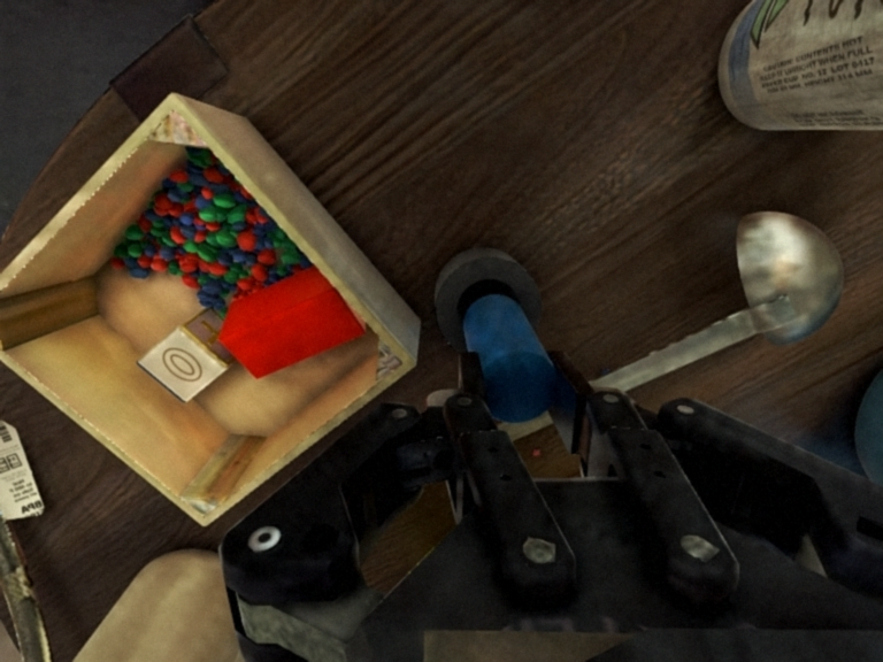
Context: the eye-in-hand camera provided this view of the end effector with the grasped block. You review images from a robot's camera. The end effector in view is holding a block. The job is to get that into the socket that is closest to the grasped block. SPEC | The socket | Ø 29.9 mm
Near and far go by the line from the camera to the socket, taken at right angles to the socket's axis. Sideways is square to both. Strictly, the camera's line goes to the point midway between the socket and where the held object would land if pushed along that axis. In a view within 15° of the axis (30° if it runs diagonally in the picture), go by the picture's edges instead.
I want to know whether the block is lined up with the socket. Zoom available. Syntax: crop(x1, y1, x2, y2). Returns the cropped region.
crop(400, 240, 600, 440)
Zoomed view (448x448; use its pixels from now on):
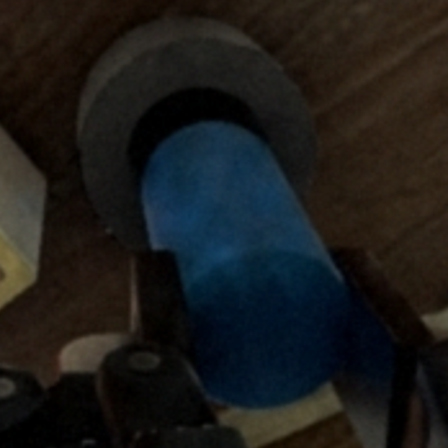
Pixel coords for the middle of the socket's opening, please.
(197, 158)
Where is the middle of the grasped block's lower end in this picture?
(209, 185)
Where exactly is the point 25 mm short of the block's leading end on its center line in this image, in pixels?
(228, 236)
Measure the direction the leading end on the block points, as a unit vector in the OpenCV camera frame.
[-0.03, -0.40, 0.92]
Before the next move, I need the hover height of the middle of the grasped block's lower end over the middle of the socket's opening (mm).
1.6
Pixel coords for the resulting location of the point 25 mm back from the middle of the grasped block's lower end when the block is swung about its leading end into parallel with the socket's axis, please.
(226, 226)
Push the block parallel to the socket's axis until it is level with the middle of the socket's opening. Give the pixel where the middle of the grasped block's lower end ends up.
(208, 183)
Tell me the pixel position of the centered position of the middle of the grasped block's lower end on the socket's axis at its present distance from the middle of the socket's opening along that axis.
(198, 160)
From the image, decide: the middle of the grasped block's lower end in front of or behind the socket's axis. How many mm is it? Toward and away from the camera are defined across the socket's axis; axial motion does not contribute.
6.2 mm behind
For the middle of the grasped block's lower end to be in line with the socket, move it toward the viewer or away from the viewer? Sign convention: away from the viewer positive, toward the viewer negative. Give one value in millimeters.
-6.2
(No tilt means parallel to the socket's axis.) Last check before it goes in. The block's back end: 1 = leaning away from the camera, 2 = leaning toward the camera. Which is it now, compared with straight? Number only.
1
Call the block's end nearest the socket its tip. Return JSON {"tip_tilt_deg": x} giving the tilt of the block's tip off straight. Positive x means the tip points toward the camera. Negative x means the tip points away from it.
{"tip_tilt_deg": 5}
